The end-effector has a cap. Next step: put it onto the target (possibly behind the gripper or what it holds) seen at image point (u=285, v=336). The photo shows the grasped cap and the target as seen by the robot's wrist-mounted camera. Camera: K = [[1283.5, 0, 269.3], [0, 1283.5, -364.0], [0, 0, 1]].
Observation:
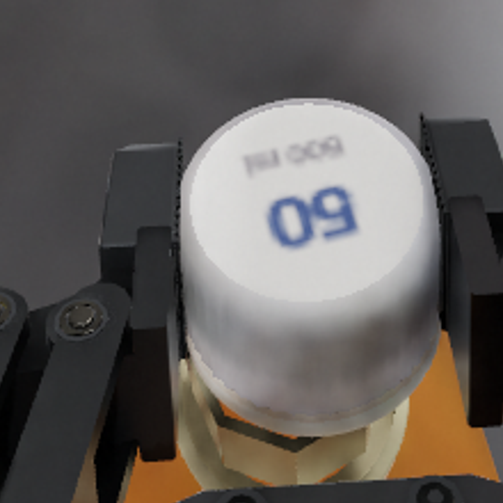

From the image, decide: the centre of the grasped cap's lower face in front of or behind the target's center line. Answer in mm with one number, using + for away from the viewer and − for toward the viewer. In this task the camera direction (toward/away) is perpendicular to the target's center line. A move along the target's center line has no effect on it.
0.2
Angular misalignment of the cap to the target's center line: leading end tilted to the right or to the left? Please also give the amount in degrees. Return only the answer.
0°
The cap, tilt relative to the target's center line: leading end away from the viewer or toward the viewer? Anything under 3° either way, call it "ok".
Toward
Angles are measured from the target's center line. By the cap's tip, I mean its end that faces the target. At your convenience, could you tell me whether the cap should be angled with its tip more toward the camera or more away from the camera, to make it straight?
Away
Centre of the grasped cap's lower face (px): [312, 308]
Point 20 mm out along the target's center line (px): [281, 274]
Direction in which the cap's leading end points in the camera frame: [0.05, 0.89, 0.46]
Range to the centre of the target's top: 19.0 cm
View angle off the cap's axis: 35°
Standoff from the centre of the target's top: 8.3 mm
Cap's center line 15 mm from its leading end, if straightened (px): [310, 259]
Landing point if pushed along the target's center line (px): [313, 332]
